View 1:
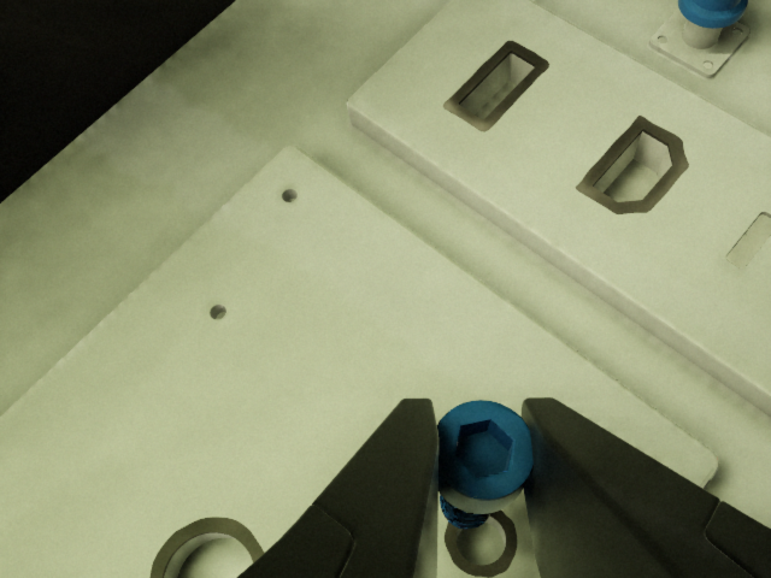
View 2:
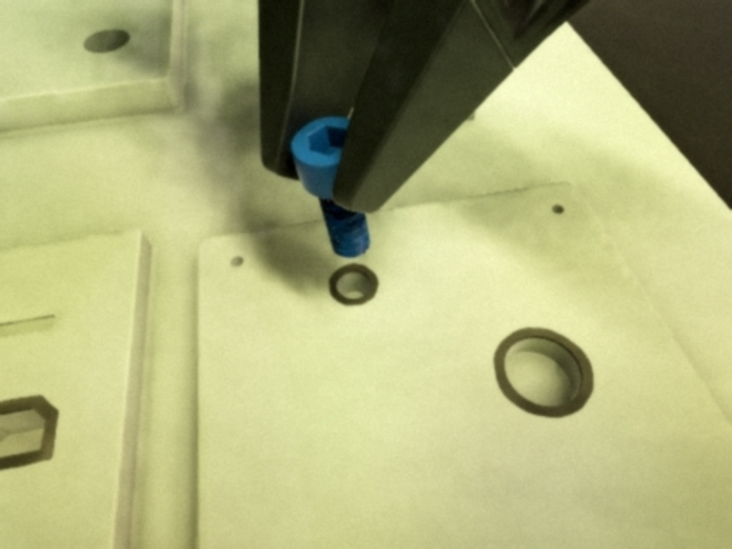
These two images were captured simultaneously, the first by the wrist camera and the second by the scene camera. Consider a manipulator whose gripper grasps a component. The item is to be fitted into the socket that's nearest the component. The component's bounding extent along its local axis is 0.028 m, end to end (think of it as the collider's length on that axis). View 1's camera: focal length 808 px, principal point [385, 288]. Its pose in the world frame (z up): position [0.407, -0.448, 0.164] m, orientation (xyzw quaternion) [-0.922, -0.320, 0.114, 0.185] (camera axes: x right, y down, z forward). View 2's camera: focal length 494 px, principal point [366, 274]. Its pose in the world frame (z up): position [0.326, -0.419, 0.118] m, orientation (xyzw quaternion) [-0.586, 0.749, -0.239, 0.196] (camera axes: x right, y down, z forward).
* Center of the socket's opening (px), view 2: [353, 284]
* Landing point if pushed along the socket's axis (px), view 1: [466, 522]
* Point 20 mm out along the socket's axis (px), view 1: [482, 521]
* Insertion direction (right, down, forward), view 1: [0.09, 0.41, 0.91]
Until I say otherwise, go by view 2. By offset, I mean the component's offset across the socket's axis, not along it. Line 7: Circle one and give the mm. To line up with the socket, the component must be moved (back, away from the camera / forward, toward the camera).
Back, away from the camera, 4 mm
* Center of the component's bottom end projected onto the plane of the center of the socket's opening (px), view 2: [354, 296]
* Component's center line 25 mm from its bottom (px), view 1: [481, 455]
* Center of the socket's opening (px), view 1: [480, 539]
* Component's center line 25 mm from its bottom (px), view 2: [330, 154]
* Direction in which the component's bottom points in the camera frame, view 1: [0.01, 0.47, 0.88]
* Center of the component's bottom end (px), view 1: [466, 502]
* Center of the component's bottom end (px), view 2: [351, 244]
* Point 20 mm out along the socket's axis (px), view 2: [350, 232]
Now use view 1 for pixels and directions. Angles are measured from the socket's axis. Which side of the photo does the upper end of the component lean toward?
The right.
